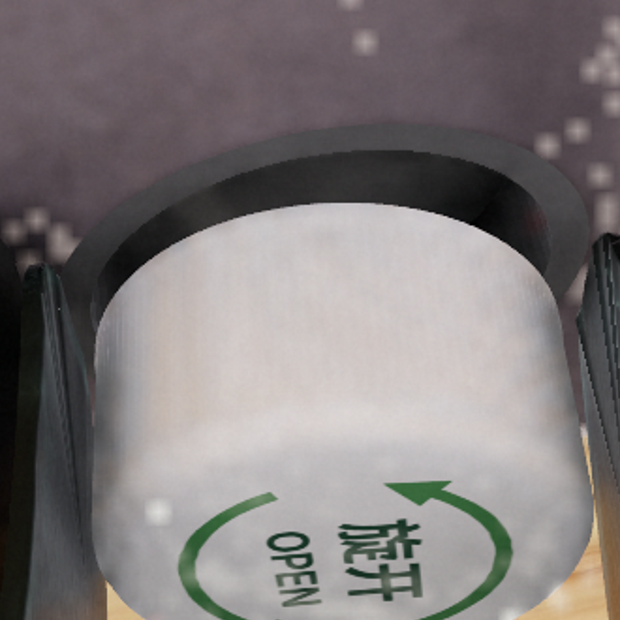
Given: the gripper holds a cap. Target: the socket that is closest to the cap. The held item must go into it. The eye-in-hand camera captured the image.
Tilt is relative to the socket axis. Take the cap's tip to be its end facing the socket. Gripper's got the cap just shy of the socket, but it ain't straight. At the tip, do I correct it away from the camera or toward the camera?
Toward
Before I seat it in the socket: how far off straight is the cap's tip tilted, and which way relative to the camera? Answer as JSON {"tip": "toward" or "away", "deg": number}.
{"tip": "away", "deg": 7}
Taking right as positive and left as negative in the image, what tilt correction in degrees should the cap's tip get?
-6°
